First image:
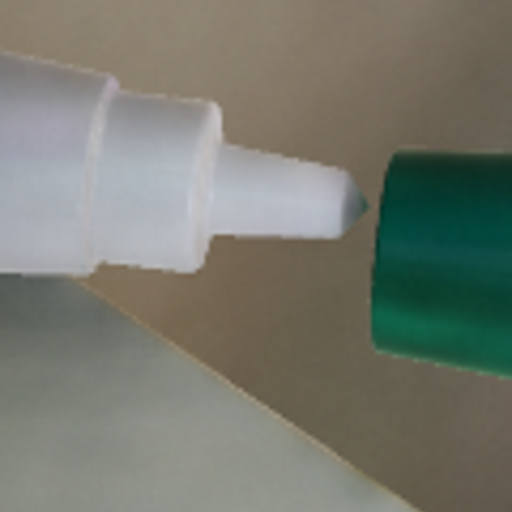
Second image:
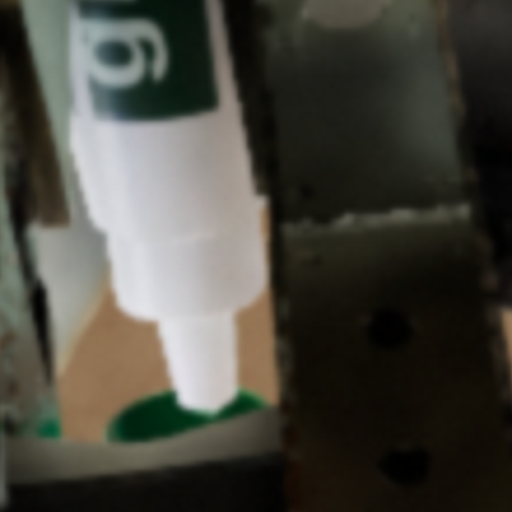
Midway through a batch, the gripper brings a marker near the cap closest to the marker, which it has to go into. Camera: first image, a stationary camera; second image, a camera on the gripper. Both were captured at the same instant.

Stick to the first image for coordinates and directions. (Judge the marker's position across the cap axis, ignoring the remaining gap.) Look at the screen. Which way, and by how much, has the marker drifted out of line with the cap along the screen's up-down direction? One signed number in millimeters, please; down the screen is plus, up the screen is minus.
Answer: -3.0 mm

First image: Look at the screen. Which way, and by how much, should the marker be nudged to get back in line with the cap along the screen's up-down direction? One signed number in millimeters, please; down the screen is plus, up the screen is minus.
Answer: +3.0 mm
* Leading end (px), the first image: [370, 207]
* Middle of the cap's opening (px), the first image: [382, 250]
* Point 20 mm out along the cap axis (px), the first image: [117, 221]
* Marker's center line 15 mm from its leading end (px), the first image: [170, 183]
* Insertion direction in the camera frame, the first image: [0.97, 0.09, -0.22]
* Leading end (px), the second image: [209, 416]
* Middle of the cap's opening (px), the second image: [188, 420]
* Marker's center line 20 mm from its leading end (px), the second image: [181, 207]
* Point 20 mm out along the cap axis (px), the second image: [160, 212]
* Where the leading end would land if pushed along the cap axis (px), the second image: [211, 429]
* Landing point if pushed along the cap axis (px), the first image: [386, 209]

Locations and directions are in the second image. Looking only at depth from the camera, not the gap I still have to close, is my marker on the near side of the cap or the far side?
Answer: It's on the near side.

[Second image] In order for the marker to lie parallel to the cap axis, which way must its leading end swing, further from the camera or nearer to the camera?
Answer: Nearer

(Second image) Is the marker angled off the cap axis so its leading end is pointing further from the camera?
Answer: Yes
